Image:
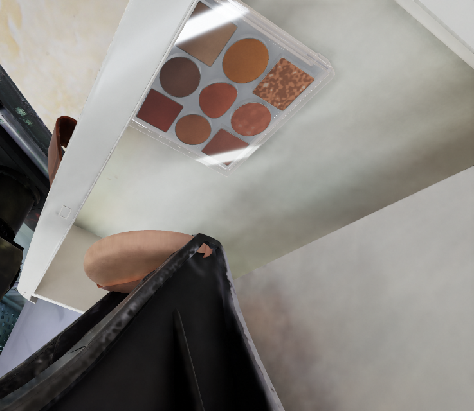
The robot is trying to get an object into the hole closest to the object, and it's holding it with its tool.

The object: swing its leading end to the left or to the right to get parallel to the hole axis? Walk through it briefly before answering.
Leading end at (153, 257)
10 mm back along its center line: (152, 280)
If it were straight, that would be at (149, 278)
The difference has a component of 4.2 px to the right
At about 2.42 px/mm, that's 4.2 / 2.42 = 1.7 mm
Its tail end leans asin(1.7 / 10) = 10° that way, so its leading end points to the left
So: right

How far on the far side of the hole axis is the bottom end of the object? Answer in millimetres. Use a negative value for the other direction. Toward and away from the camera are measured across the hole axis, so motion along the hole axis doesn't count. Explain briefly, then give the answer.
Leading end at (153, 257), hole at (157, 252)
Gap along the axis ≈ 10.6 mm
Pushed straight in, it lands at (157, 238)
Its miss has a component of 13.7 px nearer to the camera
Scale that way ≈ 1.17 px/mm
Offset = 13.7 / 1.17 = 11.7 mm
So: -11.7

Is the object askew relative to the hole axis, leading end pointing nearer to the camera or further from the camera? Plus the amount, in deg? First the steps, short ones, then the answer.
If it were straight, the object would be seen about 59° from end-on
It's seen about 67° from end-on
Its tail end leans 67 - 59 = 8° further from the camera, so its leading end points nearer to the camera
So: 8 deg nearer
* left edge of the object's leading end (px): (87, 255)
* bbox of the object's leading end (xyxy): [86, 227, 220, 279]
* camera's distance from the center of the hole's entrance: 14.5 cm
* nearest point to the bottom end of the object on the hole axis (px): (153, 271)
